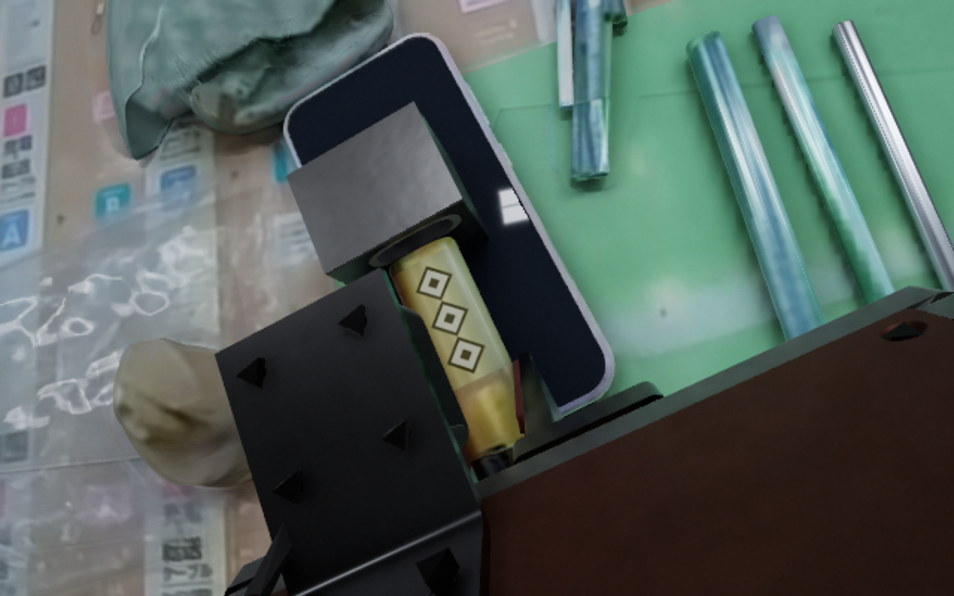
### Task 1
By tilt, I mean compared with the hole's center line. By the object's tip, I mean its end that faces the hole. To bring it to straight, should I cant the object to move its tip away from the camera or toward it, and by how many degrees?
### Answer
Tip away from the camera, 2.2°
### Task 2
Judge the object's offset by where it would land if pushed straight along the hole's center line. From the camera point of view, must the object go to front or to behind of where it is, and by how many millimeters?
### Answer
To front, 6 mm
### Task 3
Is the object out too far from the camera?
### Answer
Yes
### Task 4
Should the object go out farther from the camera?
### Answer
No
